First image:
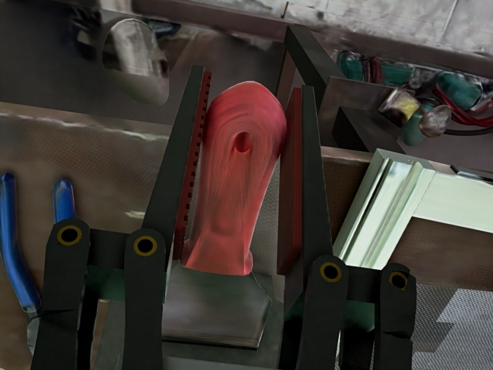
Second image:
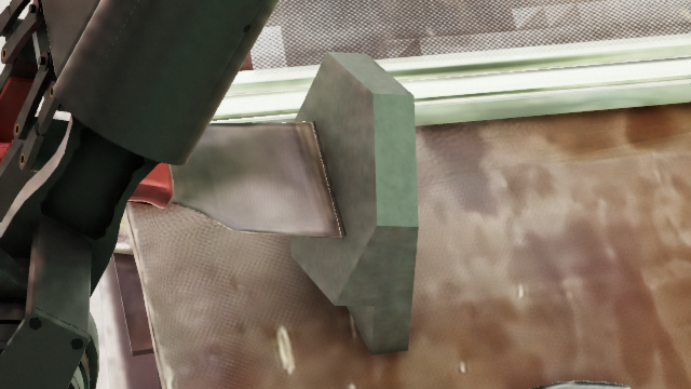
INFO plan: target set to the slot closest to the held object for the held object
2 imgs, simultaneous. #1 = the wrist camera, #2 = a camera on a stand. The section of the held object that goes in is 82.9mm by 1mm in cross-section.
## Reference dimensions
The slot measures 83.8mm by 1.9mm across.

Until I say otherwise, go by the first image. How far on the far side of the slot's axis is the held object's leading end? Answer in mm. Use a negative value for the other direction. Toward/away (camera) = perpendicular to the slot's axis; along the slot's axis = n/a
+2.9
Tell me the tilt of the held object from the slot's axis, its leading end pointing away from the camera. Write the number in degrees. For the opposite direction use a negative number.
-0.8
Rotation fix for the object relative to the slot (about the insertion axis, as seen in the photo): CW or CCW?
CCW
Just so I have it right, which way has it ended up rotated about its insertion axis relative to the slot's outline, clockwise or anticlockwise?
Clockwise
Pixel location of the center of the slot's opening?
(196, 343)
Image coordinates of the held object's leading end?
(198, 339)
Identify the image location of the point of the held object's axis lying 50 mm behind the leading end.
(205, 303)
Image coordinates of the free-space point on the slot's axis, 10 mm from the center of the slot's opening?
(197, 337)
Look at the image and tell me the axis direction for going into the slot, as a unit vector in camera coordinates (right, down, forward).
[-0.17, 0.66, 0.73]
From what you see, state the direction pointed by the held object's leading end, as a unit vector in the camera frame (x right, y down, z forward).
[-0.17, 0.67, 0.72]
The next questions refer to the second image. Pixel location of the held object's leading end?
(326, 179)
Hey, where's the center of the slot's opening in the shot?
(329, 177)
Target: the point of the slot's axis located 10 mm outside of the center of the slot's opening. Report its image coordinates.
(313, 176)
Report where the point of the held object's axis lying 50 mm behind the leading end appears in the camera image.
(244, 177)
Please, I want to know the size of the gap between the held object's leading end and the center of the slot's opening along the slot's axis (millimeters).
0.6 mm
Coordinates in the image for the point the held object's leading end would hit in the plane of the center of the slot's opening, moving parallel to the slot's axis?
(327, 179)
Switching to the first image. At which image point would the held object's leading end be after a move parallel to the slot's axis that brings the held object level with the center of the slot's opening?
(198, 339)
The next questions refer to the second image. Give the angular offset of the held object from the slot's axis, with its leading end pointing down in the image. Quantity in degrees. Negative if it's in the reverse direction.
-0.7
